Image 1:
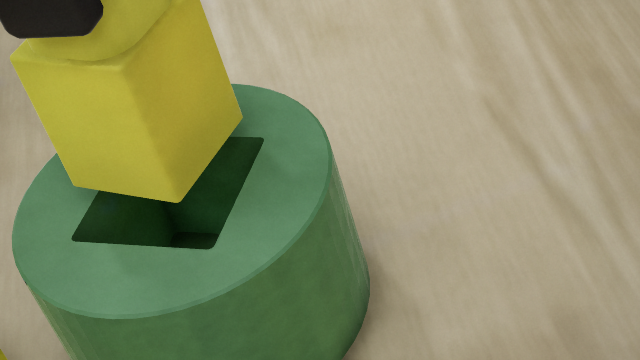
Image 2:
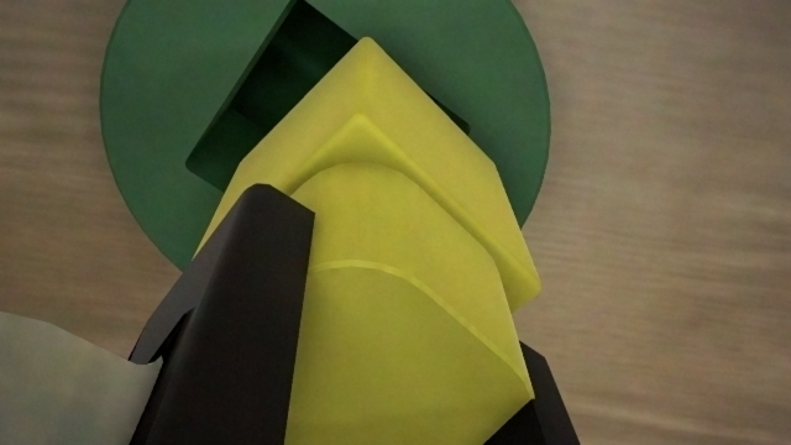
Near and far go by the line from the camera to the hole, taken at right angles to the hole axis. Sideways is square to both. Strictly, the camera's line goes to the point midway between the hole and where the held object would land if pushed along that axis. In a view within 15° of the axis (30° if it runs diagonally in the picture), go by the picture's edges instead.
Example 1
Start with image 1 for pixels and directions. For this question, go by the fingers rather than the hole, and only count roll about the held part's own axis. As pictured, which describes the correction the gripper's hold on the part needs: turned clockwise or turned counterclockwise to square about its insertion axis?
It needs to be turned counterclockwise.
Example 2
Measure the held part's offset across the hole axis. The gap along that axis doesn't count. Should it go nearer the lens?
Yes
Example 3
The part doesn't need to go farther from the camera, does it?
No, it doesn't.
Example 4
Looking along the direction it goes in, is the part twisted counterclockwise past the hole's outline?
No.
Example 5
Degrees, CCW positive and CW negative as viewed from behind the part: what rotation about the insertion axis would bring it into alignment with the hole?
9°
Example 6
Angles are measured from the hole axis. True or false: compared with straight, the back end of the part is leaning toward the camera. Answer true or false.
false
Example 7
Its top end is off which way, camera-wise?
Away from the camera.
